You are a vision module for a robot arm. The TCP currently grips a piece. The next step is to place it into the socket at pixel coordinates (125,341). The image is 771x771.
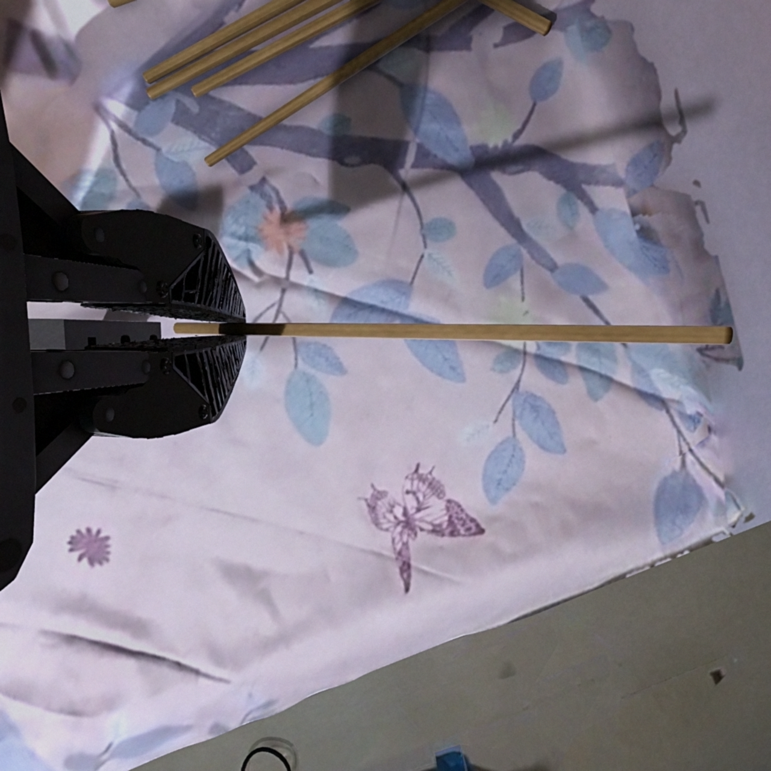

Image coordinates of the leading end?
(176, 328)

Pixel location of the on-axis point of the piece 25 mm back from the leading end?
(225, 328)

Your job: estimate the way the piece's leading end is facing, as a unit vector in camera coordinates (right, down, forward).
[-0.96, -0.04, 0.27]

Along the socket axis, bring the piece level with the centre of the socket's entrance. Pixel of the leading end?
(114, 327)

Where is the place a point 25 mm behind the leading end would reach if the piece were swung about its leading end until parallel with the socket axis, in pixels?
(228, 329)

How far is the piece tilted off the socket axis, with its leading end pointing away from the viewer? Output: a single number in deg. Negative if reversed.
5.4

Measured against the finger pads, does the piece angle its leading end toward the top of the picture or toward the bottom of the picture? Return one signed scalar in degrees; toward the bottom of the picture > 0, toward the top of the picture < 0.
0.1

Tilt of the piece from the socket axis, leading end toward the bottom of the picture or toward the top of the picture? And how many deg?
0.1° down

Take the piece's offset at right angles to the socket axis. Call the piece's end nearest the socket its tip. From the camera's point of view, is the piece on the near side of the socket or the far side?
The near side.

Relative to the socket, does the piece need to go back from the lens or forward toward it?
Back from the lens, 7 mm.

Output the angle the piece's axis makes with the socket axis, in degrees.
5.4
